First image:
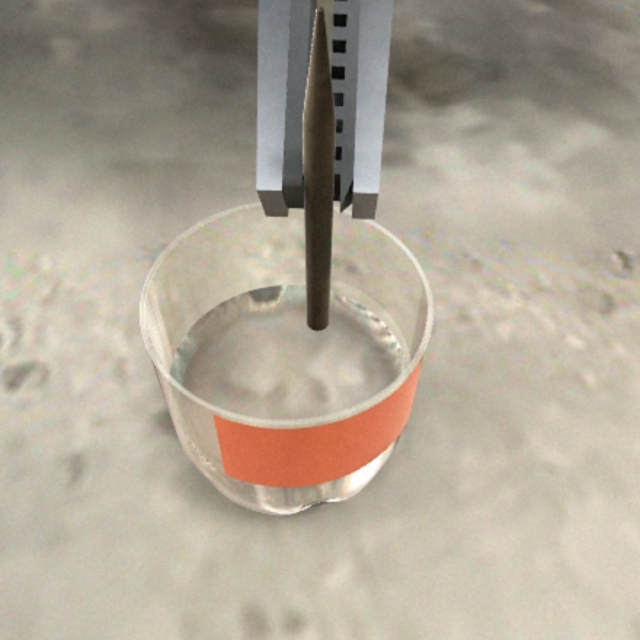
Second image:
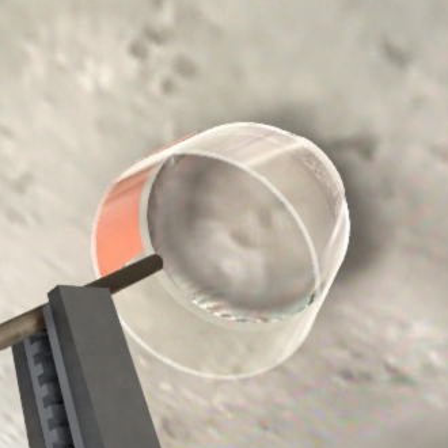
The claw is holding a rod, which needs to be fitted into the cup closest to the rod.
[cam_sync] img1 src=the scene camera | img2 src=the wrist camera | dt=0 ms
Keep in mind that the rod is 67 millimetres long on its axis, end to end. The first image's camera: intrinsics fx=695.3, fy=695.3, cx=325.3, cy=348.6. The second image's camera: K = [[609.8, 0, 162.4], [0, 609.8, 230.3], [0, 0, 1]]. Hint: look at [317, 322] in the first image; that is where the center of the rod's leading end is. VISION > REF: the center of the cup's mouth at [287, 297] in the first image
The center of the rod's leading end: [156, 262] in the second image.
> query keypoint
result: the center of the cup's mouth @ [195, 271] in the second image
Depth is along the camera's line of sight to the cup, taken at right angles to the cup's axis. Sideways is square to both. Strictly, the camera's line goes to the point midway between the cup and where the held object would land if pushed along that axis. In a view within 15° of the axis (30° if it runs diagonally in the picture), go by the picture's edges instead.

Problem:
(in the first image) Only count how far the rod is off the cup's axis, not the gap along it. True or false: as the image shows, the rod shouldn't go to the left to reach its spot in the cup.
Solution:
False
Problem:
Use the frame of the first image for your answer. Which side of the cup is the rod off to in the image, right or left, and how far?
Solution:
Right, 6.0 mm
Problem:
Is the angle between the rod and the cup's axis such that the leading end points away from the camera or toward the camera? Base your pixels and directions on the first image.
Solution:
away
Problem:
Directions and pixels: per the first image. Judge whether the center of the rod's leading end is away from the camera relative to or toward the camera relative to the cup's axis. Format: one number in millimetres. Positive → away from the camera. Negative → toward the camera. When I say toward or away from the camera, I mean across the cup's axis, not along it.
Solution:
-7.6
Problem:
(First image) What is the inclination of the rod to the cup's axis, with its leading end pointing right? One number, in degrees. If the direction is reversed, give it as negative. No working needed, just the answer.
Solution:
1
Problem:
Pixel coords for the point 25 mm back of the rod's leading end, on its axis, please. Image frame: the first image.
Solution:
[318, 243]
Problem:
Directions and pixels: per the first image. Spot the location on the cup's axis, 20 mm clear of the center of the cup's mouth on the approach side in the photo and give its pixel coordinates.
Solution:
[285, 224]
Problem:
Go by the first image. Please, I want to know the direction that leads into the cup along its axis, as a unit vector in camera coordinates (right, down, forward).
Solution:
[-0.03, 0.60, 0.80]
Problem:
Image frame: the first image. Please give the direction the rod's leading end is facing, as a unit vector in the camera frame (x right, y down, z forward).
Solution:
[-0.01, 0.48, 0.88]
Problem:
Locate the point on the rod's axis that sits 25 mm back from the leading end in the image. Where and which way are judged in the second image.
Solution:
[91, 293]
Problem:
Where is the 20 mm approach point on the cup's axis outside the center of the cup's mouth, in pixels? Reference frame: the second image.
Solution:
[156, 308]
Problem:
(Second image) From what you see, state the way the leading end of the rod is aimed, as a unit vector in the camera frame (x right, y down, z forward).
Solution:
[0.53, -0.22, 0.82]
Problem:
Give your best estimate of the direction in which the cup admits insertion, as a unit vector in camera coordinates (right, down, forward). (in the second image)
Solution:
[0.45, -0.34, 0.83]
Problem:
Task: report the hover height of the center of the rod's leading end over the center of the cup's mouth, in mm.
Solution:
1.5
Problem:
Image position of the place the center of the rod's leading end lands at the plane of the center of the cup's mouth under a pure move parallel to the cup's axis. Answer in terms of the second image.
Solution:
[159, 260]
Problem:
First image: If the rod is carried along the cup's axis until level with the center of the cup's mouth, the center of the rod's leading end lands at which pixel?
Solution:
[317, 326]
